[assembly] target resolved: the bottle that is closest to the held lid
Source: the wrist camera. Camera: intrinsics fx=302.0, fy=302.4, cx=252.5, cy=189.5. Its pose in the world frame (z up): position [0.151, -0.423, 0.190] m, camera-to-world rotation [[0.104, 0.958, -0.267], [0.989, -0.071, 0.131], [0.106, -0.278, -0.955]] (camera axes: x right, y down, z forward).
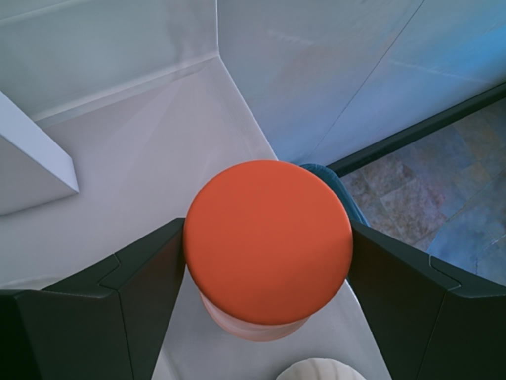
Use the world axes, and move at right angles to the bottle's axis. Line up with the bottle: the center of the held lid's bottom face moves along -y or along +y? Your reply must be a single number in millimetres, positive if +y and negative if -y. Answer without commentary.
-1
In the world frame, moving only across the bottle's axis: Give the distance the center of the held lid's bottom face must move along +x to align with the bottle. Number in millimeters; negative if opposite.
9
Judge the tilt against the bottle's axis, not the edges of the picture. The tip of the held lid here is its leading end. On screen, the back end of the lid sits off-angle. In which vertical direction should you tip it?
Down
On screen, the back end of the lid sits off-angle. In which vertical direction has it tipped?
Up
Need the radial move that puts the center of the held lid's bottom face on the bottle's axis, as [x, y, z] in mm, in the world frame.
[9.5, -1.3, 0.0]
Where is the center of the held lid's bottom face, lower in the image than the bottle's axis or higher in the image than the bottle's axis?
higher
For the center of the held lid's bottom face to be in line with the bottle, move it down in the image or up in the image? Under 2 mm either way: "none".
down
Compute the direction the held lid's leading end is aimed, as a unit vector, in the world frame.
[0.18, 0.05, -0.98]
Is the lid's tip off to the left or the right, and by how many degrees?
The right, 4°
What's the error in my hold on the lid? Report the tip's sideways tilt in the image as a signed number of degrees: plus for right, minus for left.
4°
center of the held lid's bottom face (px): (264, 246)
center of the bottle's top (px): (261, 273)
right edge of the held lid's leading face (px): (338, 245)
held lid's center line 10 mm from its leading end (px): (266, 238)
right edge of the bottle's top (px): (323, 273)
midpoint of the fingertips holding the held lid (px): (261, 232)
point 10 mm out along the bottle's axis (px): (265, 272)
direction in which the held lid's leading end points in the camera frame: [-0.04, 0.44, 0.90]
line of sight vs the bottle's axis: 8 degrees
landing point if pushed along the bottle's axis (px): (262, 247)
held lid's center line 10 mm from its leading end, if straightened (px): (268, 243)
